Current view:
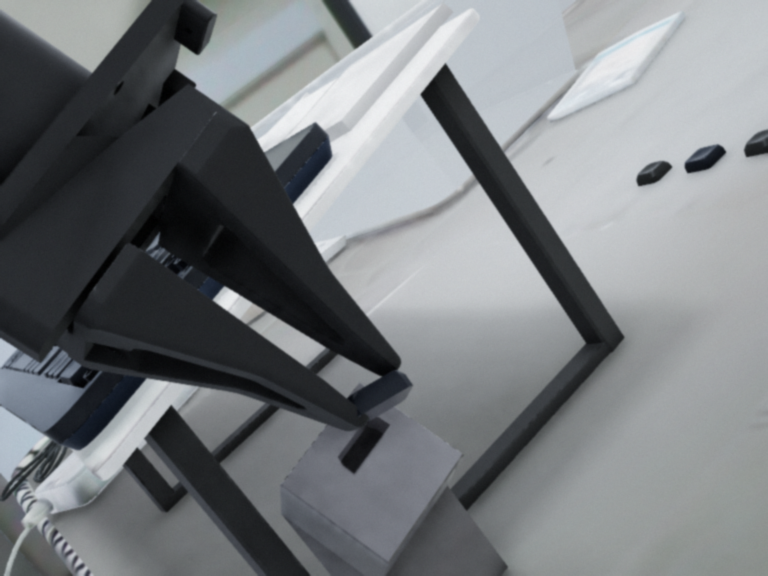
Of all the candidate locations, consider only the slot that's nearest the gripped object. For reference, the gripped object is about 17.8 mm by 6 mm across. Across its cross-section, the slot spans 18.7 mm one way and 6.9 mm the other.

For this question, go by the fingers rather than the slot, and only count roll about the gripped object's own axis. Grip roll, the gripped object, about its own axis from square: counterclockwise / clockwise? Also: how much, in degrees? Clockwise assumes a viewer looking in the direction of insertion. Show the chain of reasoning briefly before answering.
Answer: Across its leading end, its midline runs from (366, 397) to (377, 416)
Square in the fingers, that would run from (362, 401) to (381, 412)
So it's rolled about 29° clockwise
Answer: Clockwise, 29 deg
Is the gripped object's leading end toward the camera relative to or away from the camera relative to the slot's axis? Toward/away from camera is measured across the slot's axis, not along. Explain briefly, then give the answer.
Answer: Leading end at (371, 407), slot at (363, 442)
Gap along the axis ≈ 26.9 mm
Pushed straight in, it lands at (365, 437)
Its miss has a component of 5.8 px away from the camera
Scale that way ≈ 3.23 px/mm
Offset = 5.8 / 3.23 = 1.8 mm
Answer: Away
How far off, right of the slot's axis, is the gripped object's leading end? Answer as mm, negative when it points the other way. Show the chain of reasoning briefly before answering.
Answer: Leading end at (371, 407), slot at (363, 442)
Gap along the axis ≈ 26.9 mm
Pushed straight in, it lands at (365, 437)
Its miss has a component of 1.2 px right
Scale that way ≈ 3.35 px/mm
Offset = 1.2 / 3.35 = 0.4 mm
Answer: 0.4
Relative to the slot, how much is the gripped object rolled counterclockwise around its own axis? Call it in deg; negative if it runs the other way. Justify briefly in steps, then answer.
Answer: Across its leading end, its midline runs from (366, 397) to (377, 416)
Matched to the slot, that would run from (363, 400) to (380, 413)
So it's rolled about 23° clockwise
Answer: -23
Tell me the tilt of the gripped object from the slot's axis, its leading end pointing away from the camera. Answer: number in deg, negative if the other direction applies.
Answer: 6
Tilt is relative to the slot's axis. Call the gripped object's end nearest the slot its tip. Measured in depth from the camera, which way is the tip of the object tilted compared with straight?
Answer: Away from the camera
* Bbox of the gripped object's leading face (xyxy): [344, 387, 402, 432]
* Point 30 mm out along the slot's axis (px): (370, 409)
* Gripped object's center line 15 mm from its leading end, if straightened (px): (376, 387)
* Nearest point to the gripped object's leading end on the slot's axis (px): (369, 412)
